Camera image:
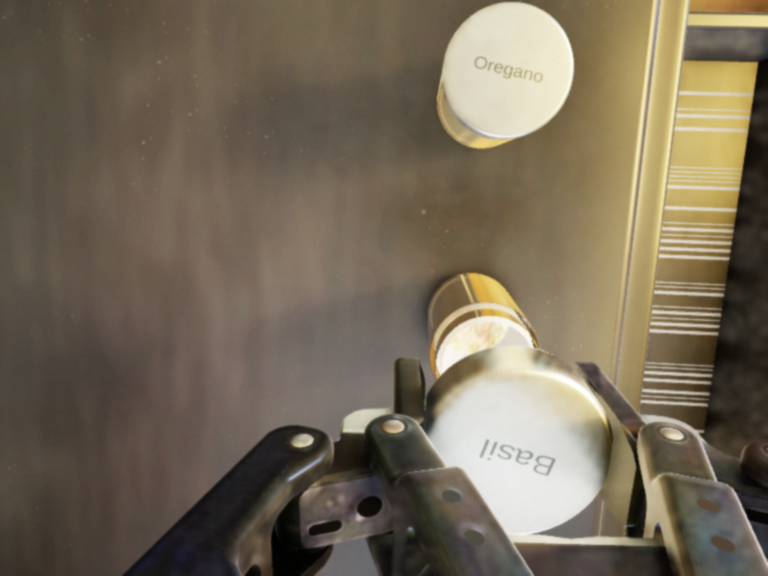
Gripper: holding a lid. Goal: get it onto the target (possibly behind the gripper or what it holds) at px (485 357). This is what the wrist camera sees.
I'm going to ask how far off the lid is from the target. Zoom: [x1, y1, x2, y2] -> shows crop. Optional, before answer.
[350, 200, 710, 560]
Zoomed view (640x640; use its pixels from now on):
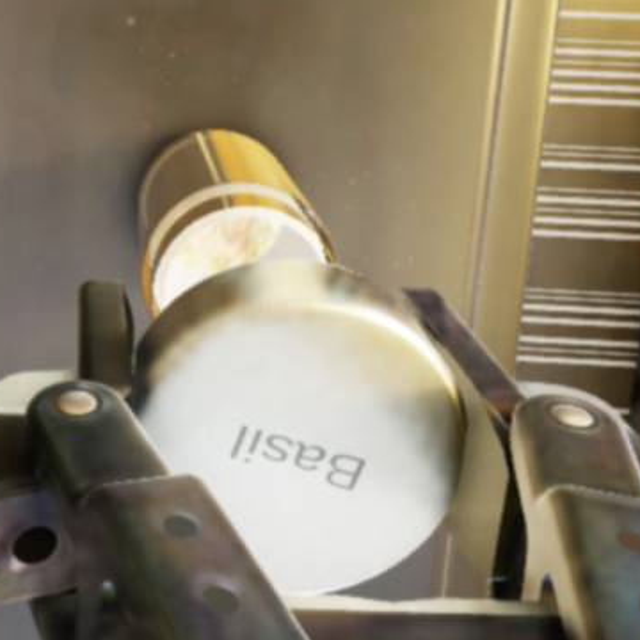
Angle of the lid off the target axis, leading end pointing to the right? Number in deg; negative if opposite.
-0.3
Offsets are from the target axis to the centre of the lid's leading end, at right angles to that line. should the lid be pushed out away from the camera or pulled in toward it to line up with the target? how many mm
pushed out away from the camera, 10 mm
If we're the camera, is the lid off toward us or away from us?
toward us
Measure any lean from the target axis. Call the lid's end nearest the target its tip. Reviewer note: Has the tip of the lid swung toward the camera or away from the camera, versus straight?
The tip has swung 6.7° toward the camera.
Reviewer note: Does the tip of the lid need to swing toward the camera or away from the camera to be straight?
The tip needs to swing 6.7° away from the camera.
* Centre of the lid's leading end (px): (278, 402)
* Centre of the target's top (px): (240, 280)
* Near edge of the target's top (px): (210, 190)
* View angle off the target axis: 18.5 deg
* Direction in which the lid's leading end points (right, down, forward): [0.02, -0.29, 0.96]
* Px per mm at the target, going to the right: 4.5
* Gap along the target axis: 86 mm
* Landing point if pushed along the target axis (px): (223, 239)
